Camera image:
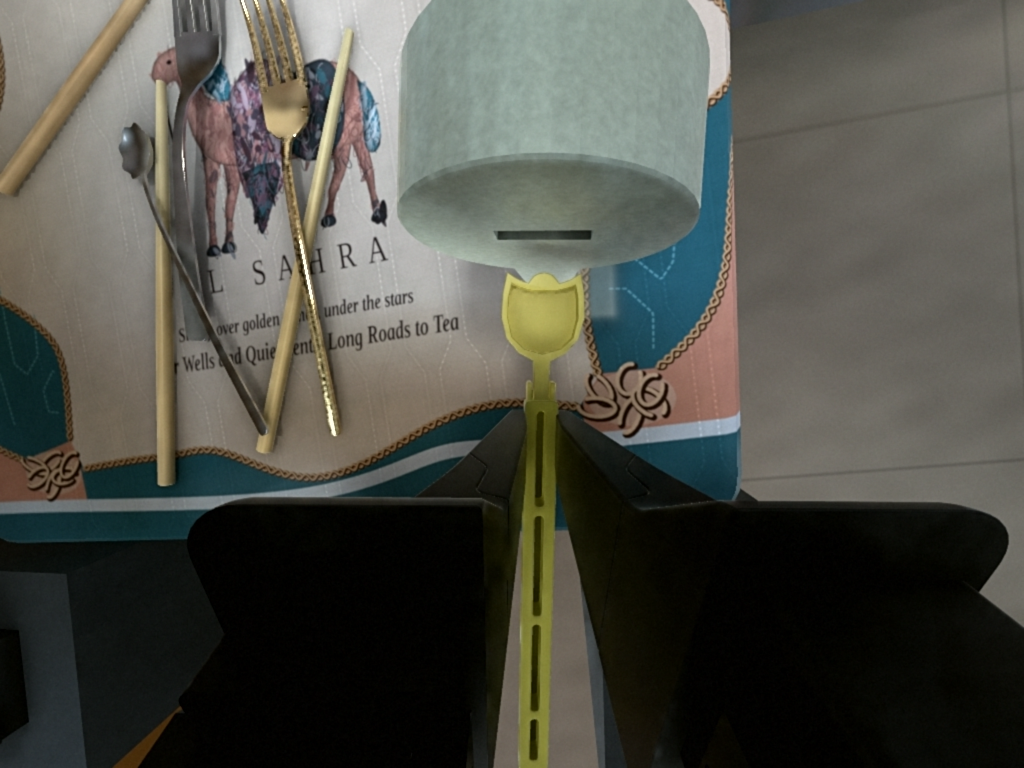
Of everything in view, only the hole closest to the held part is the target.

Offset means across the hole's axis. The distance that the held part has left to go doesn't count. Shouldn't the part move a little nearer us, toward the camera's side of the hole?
Yes
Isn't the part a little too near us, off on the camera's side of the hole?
No
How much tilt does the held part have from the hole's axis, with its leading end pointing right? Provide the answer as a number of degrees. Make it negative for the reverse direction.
-1
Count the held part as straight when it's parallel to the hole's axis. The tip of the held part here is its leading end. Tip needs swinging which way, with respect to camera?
Away from the camera.
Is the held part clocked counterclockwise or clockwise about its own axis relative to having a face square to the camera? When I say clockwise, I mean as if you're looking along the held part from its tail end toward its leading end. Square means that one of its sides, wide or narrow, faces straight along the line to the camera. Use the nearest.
Clockwise
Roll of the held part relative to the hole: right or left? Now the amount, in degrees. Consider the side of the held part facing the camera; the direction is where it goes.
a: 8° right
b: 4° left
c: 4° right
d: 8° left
a
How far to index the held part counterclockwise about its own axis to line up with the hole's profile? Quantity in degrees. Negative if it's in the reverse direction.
+8
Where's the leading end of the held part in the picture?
(543, 273)
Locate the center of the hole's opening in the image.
(543, 235)
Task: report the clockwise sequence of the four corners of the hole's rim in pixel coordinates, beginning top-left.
(493, 230), (593, 230), (591, 239), (497, 239)
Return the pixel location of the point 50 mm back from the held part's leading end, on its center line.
(539, 448)
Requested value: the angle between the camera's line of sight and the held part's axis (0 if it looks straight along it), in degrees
81°
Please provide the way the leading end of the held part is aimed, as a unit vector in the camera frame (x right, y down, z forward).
[0.01, -0.99, -0.13]
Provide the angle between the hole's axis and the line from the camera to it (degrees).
71°
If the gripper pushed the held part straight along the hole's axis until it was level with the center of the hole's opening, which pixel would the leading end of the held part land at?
(544, 241)
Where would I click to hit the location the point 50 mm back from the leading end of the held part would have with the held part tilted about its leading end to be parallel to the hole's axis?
(535, 452)
